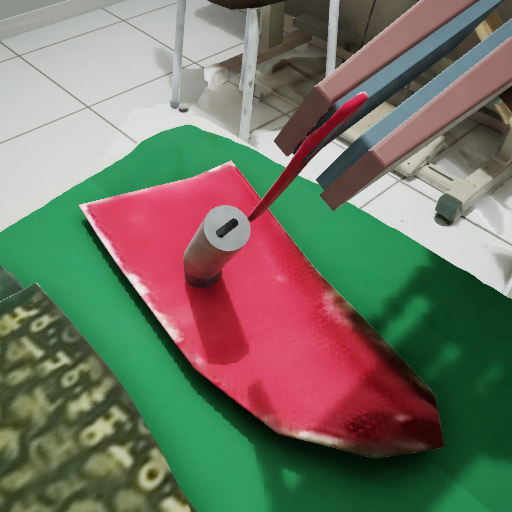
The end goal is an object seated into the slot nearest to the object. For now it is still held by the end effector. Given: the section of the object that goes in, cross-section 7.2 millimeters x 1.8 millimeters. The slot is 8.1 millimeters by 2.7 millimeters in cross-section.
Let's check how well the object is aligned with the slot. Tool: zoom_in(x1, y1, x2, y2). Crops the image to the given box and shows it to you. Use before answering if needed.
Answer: zoom_in(190, 170, 290, 270)
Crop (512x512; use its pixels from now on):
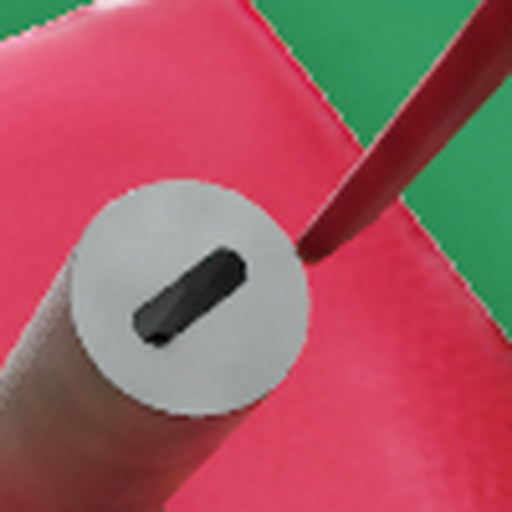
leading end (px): (331, 235)
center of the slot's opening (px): (191, 297)
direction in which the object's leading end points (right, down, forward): [-0.26, 0.23, 0.94]
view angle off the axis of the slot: 21 degrees
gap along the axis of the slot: 16.1 mm
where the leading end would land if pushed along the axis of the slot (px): (260, 318)
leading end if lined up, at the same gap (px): (256, 212)
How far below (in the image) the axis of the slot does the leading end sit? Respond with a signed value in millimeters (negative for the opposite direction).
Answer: 1.0
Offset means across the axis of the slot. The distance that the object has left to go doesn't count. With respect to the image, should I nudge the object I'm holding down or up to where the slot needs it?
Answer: up
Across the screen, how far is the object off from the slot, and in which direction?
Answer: 4.2 mm to the right
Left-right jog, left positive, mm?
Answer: 4.2 mm
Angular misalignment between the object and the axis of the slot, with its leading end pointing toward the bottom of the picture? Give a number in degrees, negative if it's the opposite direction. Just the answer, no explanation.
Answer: 0
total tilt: 0 degrees
